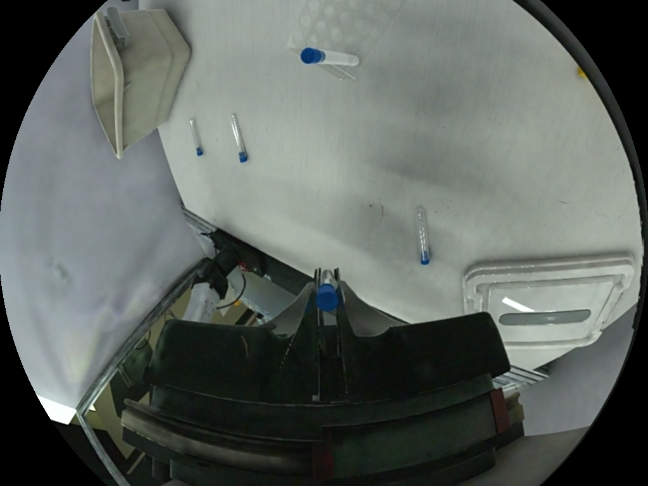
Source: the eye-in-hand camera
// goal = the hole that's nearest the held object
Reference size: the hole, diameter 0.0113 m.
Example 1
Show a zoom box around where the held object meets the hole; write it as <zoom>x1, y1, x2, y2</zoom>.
<zoom>270, 230, 370, 330</zoom>
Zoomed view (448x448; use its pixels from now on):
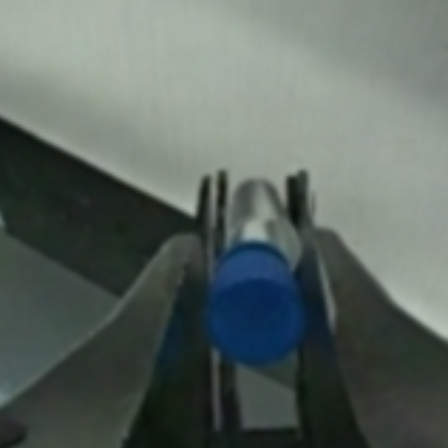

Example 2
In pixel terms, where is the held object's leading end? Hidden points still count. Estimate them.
(252, 270)

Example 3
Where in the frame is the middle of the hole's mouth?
(263, 249)

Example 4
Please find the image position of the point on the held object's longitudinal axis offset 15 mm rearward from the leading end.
(255, 317)

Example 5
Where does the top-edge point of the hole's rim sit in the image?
(263, 214)

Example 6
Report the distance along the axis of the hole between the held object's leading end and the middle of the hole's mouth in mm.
Hard to tell when looking along the axis: probably 18 to 36 mm. A look from the side would help.

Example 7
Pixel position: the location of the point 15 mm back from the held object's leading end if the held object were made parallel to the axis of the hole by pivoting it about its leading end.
(254, 290)

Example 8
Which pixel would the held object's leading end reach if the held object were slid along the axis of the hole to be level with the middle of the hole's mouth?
(250, 247)

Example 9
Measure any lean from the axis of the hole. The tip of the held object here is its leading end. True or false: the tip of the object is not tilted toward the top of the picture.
False

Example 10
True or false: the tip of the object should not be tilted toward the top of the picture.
True

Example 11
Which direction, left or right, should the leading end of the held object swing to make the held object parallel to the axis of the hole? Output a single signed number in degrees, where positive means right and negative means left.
0
